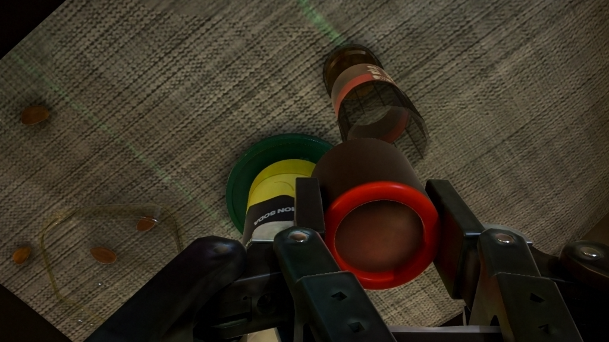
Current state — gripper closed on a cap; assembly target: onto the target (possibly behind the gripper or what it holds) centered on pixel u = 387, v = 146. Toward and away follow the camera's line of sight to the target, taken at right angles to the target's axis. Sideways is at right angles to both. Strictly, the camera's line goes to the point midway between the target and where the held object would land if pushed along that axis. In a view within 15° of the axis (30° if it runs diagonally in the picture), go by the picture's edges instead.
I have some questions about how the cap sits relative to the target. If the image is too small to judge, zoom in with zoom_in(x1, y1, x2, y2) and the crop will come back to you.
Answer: zoom_in(230, 20, 480, 270)
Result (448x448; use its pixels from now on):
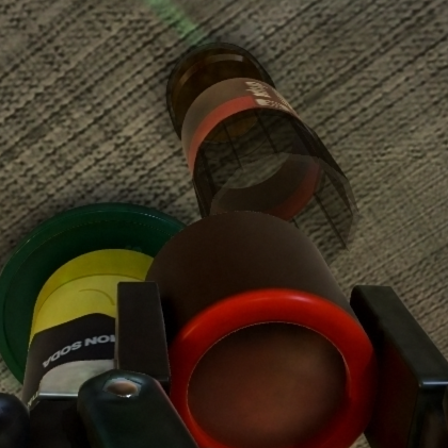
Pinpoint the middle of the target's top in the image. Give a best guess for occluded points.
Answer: (282, 225)
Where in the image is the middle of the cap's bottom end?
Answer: (236, 299)
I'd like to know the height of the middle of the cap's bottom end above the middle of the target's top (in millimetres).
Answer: 16.4 mm
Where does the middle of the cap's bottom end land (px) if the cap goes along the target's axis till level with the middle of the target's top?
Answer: (226, 264)
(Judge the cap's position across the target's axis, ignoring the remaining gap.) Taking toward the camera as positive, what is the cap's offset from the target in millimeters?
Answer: -4.4 mm
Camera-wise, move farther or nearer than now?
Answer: Nearer
